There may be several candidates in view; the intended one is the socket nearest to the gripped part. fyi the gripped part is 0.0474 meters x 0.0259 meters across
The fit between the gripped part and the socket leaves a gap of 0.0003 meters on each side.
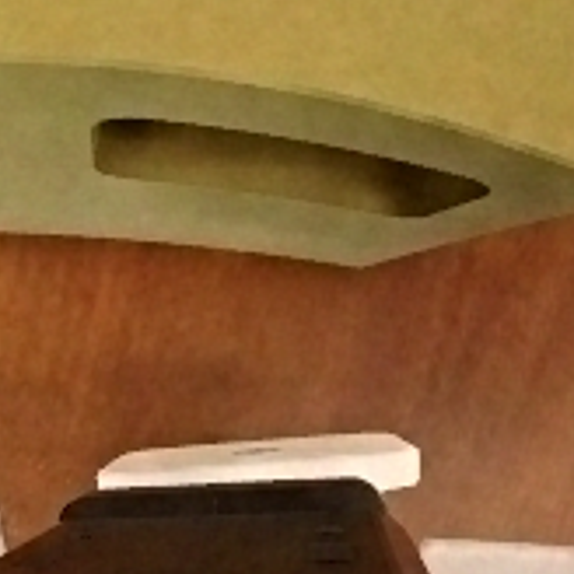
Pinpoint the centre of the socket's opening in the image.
(285,172)
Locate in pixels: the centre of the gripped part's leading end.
(256,450)
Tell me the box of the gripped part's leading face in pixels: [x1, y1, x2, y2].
[88, 430, 426, 476]
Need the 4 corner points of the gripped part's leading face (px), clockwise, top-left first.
(88,476), (122,451), (389,430), (426,450)
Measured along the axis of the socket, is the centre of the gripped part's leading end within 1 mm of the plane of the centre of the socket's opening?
no
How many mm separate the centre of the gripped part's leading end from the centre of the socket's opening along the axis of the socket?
38.1 mm
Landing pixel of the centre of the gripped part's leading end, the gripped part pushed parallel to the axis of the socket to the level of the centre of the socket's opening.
(280,207)
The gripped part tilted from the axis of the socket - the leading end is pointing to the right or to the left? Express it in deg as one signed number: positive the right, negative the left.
-10
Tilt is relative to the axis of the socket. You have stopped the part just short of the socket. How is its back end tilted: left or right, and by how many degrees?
Right, 10°
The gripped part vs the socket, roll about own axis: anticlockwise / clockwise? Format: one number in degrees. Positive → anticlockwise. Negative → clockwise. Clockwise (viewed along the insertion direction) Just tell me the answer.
12
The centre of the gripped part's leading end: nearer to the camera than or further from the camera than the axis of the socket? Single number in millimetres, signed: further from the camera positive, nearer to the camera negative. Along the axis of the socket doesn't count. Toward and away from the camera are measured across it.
20.3
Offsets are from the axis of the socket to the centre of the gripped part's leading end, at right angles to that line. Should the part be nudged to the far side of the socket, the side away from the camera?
No
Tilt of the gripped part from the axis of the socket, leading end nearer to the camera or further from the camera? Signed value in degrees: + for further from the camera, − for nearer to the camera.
0
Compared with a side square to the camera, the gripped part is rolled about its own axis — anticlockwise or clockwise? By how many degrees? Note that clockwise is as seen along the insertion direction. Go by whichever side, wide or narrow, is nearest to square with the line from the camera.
0°
